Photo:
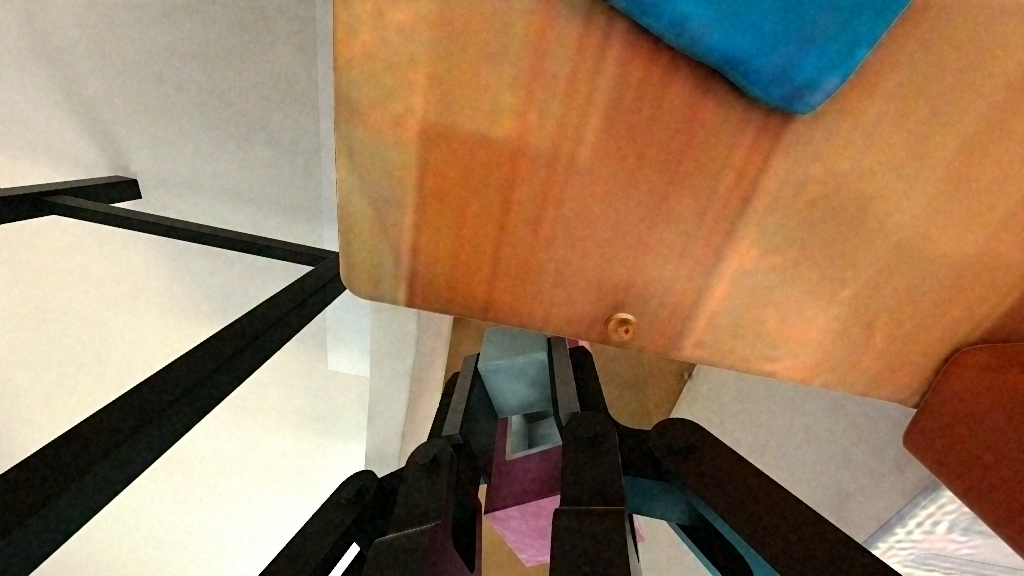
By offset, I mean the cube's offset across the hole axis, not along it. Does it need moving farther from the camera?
No.

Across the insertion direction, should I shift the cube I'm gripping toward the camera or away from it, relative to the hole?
I should shift it toward the camera.

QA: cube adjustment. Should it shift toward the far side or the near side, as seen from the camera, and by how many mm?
Near side, 6.8 mm

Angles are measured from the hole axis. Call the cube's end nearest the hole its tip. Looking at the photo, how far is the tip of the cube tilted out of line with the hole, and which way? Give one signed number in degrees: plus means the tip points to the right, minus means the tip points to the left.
-9°

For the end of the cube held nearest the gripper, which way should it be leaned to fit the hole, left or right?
left

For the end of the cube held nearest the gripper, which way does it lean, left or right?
right
